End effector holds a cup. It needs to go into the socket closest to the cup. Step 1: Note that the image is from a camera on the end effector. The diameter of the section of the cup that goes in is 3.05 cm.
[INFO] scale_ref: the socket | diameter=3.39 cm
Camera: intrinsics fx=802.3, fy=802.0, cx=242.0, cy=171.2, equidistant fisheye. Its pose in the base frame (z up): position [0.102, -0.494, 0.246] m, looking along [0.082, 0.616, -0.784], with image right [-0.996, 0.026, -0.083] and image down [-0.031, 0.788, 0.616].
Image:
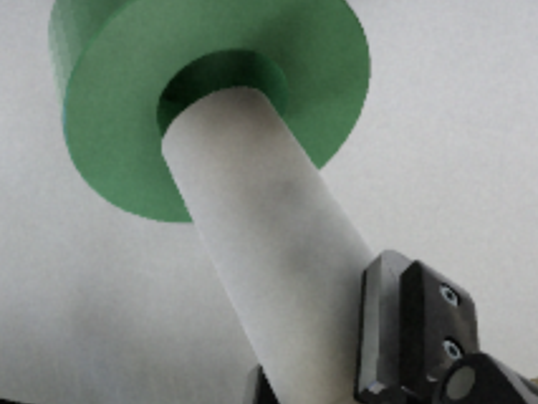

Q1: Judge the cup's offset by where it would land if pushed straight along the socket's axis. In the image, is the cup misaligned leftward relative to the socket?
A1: Yes
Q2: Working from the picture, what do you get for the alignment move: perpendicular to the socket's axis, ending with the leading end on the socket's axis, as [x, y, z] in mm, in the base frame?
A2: [-3.6, -0.5, -1.4]
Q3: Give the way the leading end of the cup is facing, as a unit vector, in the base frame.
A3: [0.50, -0.32, -0.80]
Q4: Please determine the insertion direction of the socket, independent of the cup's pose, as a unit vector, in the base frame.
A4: [0.37, -0.07, -0.93]
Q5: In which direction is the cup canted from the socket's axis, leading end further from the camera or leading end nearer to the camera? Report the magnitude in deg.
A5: Nearer, 17 degrees
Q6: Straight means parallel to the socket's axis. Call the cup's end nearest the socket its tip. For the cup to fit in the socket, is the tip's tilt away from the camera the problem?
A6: No
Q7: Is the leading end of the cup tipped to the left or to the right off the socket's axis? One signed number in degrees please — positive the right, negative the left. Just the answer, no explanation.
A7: -5
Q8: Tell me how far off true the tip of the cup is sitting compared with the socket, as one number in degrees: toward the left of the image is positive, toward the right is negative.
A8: 5°
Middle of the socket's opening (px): (223, 107)
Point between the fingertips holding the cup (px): (347, 323)
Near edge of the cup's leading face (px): (202, 96)
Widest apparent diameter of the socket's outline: 137 px
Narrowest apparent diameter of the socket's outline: 105 px
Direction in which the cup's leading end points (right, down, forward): [-0.44, -0.77, 0.47]
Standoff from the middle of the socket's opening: 6.2 mm
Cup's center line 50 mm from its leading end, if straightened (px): (283, 279)
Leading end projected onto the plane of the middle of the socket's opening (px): (208, 112)
